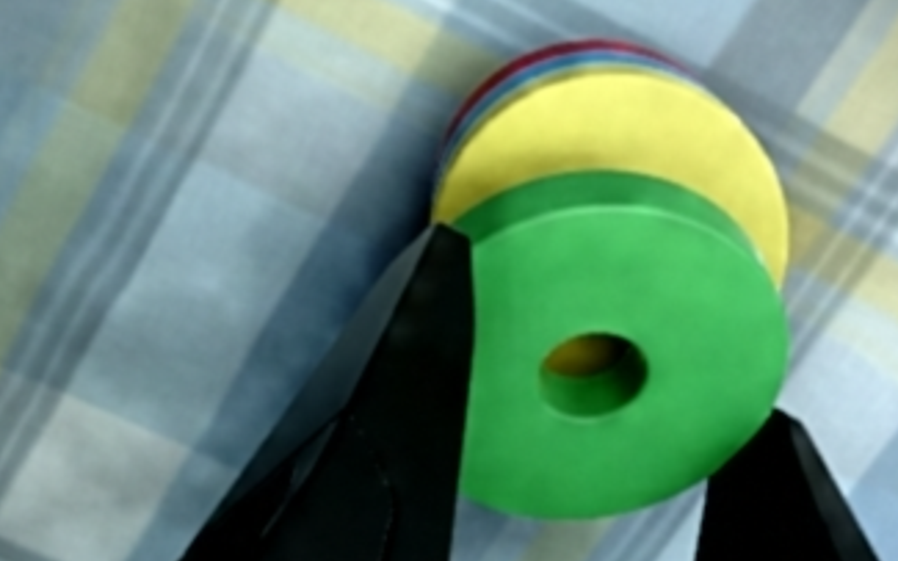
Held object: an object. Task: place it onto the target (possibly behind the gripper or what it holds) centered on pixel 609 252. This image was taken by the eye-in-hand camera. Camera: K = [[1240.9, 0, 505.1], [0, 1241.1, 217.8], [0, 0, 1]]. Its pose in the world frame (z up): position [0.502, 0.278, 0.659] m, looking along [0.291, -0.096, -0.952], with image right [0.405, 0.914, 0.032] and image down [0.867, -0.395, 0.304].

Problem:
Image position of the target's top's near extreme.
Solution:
(562, 79)
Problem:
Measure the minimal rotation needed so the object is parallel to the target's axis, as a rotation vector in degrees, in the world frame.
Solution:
[-2, -15, 0]
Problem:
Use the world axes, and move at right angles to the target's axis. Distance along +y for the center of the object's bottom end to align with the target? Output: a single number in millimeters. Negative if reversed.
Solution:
6.4
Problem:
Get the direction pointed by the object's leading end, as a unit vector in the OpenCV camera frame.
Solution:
[-0.10, -0.53, 0.84]
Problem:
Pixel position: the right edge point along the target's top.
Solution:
(787, 202)
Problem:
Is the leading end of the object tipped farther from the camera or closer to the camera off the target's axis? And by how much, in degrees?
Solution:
15° closer
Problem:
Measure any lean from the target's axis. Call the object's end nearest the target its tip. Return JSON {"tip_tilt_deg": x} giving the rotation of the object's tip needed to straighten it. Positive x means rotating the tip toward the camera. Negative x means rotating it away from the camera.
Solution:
{"tip_tilt_deg": -15}
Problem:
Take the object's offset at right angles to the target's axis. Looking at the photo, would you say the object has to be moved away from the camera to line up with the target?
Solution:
No
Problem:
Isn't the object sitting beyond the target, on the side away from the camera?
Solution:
Yes
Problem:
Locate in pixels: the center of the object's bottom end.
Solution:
(581, 334)
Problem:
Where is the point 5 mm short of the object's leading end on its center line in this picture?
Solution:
(588, 361)
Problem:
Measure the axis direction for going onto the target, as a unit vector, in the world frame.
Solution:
[0.00, 0.00, -1.00]
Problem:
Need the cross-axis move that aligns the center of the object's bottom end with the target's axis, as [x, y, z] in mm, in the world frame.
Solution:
[-3.5, 6.4, 0.0]
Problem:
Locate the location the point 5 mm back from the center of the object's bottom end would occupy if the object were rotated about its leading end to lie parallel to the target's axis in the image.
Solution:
(585, 351)
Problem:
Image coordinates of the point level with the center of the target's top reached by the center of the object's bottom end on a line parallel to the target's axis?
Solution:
(573, 297)
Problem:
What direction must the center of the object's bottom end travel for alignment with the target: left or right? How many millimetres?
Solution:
5.8 mm right
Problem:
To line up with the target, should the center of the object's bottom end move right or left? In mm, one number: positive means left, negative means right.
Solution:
-5.8
